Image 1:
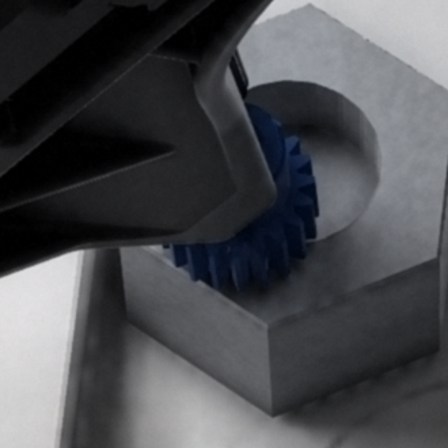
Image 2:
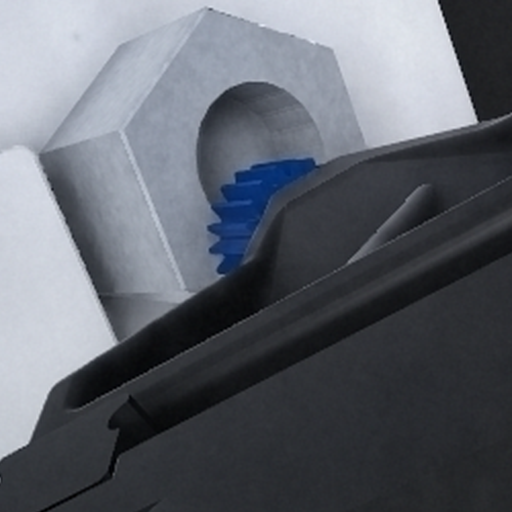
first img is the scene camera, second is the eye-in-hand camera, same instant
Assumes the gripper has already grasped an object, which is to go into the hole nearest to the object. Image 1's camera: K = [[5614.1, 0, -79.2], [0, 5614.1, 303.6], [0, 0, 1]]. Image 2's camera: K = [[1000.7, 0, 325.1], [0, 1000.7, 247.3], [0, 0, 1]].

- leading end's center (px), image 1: x=238, y=218
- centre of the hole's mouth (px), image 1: x=288, y=161
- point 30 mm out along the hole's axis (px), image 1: x=283, y=57
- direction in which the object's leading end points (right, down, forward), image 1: [0.11, 0.42, 0.90]
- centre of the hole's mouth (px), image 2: x=264, y=161
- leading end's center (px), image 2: x=267, y=234
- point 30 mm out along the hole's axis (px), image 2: x=392, y=134
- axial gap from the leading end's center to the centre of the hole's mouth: 1.9 mm
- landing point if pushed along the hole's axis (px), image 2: x=260, y=234
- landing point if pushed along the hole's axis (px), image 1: x=238, y=225

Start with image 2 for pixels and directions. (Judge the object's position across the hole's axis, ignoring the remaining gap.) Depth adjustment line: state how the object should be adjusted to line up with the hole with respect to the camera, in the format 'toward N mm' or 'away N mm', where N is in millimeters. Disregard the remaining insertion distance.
away 3.1 mm

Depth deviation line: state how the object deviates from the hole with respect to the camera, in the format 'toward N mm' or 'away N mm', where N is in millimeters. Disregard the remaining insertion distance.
toward 3.1 mm

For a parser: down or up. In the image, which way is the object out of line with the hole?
down

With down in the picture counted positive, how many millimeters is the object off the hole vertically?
11.5 mm

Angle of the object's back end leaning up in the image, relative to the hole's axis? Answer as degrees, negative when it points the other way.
-2

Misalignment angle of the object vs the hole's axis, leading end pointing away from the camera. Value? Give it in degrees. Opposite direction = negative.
+1

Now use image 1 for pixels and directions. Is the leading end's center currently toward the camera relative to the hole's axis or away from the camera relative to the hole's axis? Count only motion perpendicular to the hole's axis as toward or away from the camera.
toward

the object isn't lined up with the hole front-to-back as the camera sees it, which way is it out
forward, toward the camera
